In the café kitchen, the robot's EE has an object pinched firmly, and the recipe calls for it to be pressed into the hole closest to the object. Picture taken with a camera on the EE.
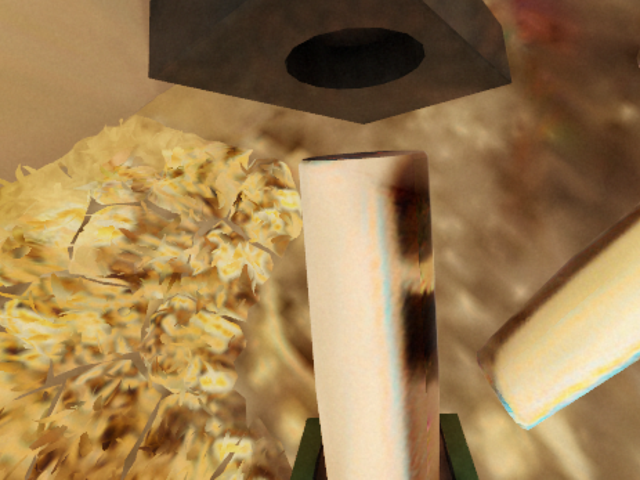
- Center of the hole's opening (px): (355, 64)
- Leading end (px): (363, 154)
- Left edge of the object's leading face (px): (298, 159)
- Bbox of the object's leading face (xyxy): [298, 149, 428, 161]
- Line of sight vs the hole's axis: 66°
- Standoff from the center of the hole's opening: 32 mm
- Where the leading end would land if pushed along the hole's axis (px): (354, 65)
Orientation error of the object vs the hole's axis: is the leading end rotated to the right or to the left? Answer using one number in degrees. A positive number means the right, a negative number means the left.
1
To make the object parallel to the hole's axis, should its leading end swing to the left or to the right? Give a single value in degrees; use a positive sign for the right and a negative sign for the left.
-1
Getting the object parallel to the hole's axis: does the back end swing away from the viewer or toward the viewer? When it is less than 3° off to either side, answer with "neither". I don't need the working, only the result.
Toward
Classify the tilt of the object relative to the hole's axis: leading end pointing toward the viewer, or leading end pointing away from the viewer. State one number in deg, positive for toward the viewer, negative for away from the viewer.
11
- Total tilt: 11°
